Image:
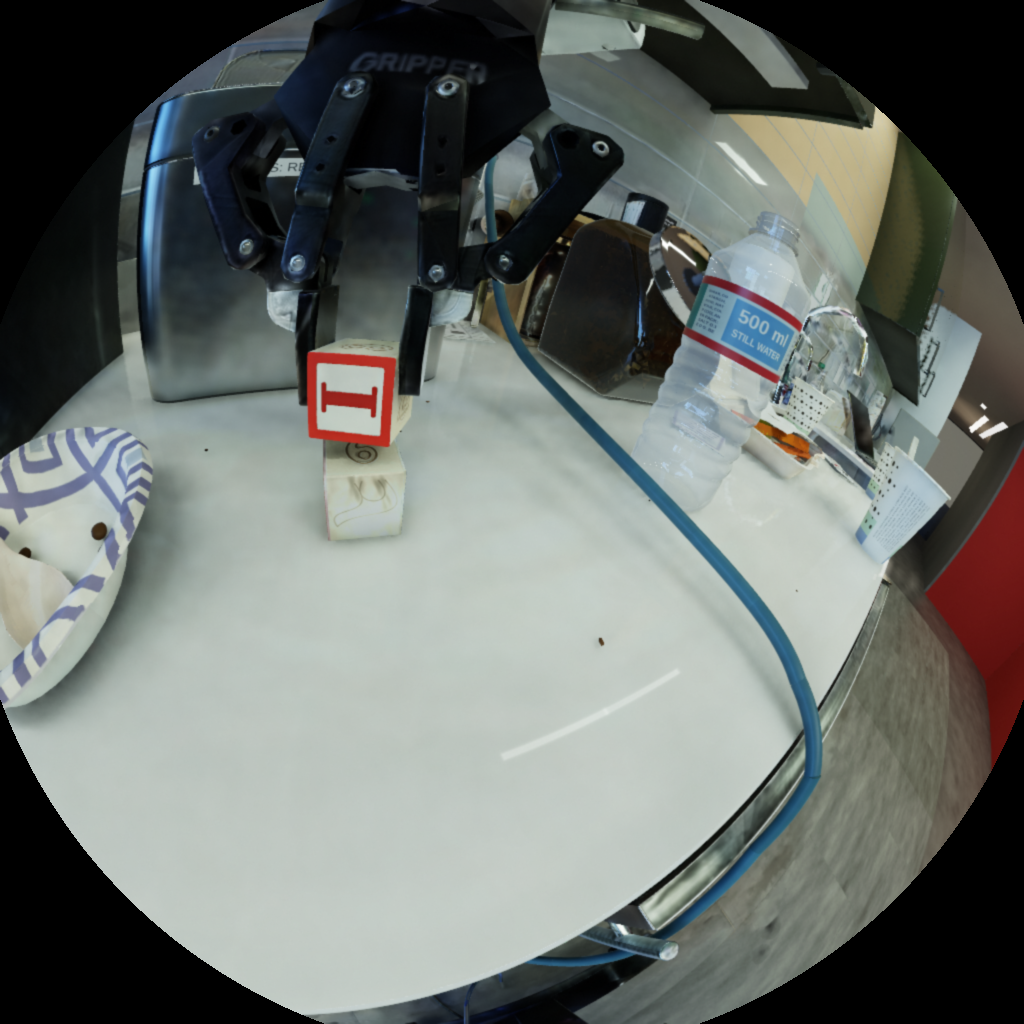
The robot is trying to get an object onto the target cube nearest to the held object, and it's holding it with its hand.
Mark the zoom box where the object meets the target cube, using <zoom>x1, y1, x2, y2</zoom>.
<zoom>260, 350, 450, 540</zoom>
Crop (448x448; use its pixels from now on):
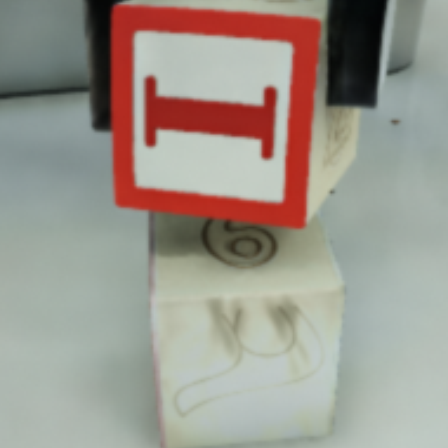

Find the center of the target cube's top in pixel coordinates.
(240, 239)

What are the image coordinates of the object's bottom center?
(242, 179)

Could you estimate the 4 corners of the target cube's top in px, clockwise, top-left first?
(148, 197), (317, 192), (347, 289), (147, 300)

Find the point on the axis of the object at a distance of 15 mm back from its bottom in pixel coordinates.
(245, 86)

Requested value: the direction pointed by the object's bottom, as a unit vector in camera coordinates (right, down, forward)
[-0.18, 0.82, 0.54]

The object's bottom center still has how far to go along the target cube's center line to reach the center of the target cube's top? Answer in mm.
11.0 mm

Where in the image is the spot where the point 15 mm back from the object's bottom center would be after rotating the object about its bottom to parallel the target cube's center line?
(248, 89)

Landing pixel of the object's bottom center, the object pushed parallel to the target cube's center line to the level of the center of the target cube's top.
(240, 239)

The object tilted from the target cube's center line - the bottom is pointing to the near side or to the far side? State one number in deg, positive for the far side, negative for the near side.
-6

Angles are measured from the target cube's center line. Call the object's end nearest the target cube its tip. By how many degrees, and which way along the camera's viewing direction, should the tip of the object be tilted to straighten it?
6° away from the camera

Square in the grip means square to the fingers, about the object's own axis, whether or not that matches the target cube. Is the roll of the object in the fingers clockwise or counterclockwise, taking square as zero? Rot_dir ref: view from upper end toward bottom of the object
clockwise

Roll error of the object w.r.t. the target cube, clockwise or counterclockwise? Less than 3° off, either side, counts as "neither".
clockwise

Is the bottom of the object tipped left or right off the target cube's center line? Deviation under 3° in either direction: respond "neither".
neither

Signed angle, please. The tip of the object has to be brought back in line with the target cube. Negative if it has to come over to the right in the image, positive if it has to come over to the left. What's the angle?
2°
